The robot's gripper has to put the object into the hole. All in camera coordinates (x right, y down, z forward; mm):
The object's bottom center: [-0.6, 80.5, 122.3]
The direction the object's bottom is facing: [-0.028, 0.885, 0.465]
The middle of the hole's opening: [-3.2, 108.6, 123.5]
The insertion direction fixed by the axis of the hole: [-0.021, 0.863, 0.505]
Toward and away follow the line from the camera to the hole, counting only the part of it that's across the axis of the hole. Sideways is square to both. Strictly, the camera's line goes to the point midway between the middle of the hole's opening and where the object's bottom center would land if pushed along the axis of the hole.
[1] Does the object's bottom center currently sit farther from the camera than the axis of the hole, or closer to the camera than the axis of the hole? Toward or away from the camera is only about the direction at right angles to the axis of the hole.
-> farther
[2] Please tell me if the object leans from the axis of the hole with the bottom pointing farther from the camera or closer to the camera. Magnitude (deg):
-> closer, 2.6°
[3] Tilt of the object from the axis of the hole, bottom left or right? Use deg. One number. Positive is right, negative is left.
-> -0.3
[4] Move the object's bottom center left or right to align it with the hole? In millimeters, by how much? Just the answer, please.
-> left, 1.9 mm
